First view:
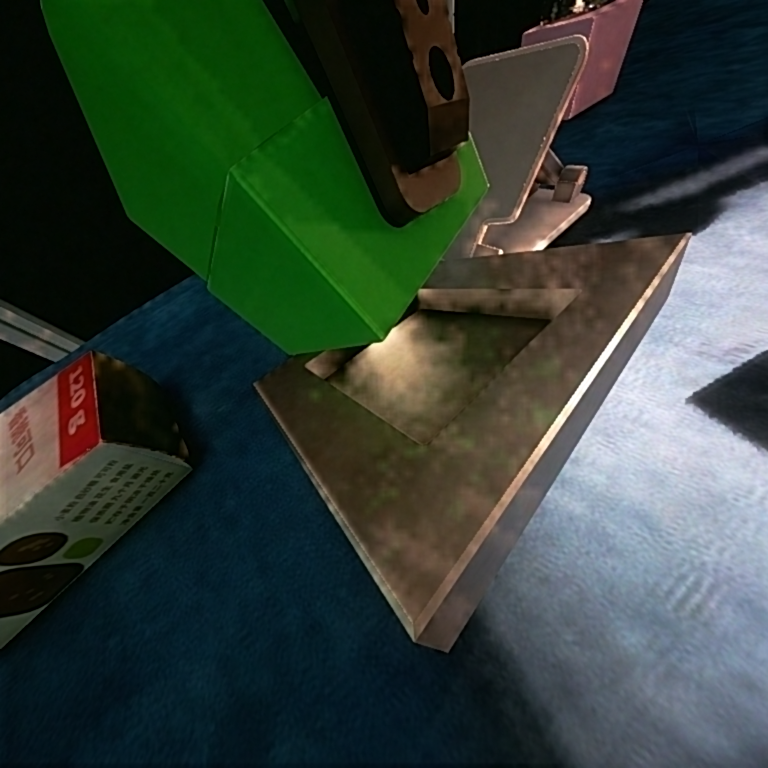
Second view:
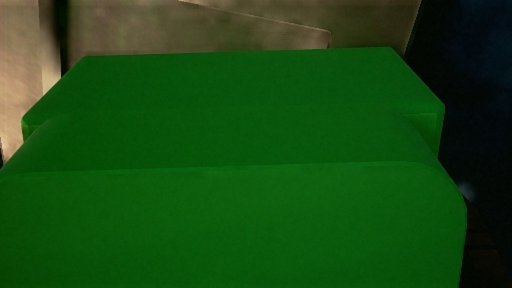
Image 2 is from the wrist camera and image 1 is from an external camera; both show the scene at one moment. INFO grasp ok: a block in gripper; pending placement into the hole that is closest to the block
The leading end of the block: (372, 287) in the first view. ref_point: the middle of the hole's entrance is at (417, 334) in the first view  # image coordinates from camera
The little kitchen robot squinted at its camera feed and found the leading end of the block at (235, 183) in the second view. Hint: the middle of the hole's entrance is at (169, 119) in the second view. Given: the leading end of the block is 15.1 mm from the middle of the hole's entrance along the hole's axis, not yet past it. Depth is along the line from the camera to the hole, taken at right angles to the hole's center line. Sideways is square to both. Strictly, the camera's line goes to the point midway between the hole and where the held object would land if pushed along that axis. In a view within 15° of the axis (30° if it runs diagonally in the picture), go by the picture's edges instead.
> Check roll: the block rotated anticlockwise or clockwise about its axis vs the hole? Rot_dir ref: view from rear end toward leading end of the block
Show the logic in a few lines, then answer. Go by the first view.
Across its leading end, its midline runs from (323, 352) to (410, 236)
Matched to the hole, that would run from (317, 352) to (419, 231)
So it's rolled about 10° anticlockwise
Final answer: Anticlockwise
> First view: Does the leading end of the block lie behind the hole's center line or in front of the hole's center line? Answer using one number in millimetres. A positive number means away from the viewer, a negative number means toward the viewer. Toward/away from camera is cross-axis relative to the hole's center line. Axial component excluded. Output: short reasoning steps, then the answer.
The first view: leading end at (372, 287), hole at (417, 334)
The second view: leading end at (235, 183), hole at (169, 119)
Let g be the gap along the axis, d the offset away from the first view's camera, and s the offset to the right in the first view
s ≈ -9.2 mm
In the first view it looks 21.6 mm out along the axis: 0.88 g + 0.47 d + 0.03 s = 21.6
In the second view it looks 20.0 mm across the axis (right is positive): 0.97 d - 0.26 s = 20.0
Solving: g = 15.2 mm, d = 18.2 mm
Final answer: 18.2
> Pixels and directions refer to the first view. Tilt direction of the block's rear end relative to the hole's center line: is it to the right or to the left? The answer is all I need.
Left
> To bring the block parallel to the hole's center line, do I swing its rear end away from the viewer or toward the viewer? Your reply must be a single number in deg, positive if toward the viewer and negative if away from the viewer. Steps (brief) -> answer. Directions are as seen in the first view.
If it were straight, the block would be seen about 76° from end-on
It's seen about 76° from end-on
Its rear end leans 76 - 76 = 0°
Final answer: 0
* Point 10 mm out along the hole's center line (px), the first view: (408, 307)
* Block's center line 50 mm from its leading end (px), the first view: (247, 129)
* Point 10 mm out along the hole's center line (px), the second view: (157, 142)
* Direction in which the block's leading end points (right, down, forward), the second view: [-0.01, -0.40, 0.92]
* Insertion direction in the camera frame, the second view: [0.17, -0.58, 0.79]
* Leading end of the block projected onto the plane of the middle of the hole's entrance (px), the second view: (247, 145)
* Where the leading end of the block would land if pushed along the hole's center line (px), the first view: (386, 323)
